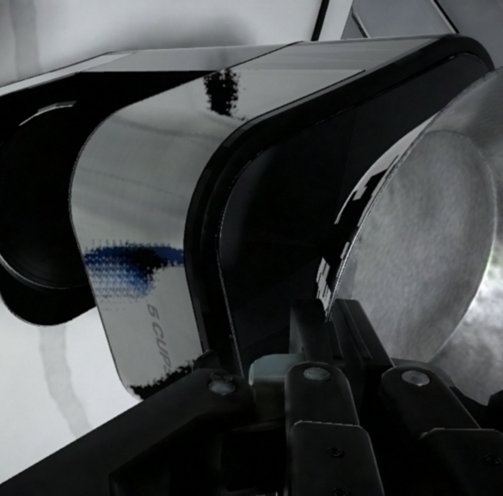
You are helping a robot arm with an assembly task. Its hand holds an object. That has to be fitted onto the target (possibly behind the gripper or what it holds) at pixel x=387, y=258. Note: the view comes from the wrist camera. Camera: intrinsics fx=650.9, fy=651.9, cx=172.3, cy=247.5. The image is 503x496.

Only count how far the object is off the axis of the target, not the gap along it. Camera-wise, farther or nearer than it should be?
Nearer
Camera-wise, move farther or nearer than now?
Farther
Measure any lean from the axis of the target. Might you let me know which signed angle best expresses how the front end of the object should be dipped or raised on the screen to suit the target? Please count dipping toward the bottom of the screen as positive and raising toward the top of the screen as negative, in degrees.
+6.4°
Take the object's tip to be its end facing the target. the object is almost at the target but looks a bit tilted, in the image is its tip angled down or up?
its tip is angled up.
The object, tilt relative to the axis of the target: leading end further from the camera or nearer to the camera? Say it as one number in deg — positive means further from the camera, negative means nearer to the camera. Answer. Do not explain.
+0.4
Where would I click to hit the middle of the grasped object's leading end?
(407, 263)
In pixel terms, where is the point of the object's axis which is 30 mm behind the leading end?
(495, 297)
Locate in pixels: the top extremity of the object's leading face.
(458, 129)
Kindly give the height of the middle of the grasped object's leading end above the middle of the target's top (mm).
21 mm
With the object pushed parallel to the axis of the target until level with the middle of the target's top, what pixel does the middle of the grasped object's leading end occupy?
(354, 250)
